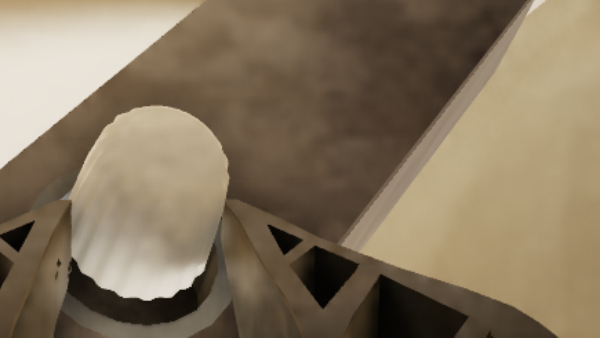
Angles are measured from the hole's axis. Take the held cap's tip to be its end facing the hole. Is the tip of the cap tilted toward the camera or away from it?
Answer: away
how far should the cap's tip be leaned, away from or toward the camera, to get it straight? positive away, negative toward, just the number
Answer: -4°
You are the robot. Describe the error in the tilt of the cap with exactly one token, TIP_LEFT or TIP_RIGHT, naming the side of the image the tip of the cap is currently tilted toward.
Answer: TIP_LEFT
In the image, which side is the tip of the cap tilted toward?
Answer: Left
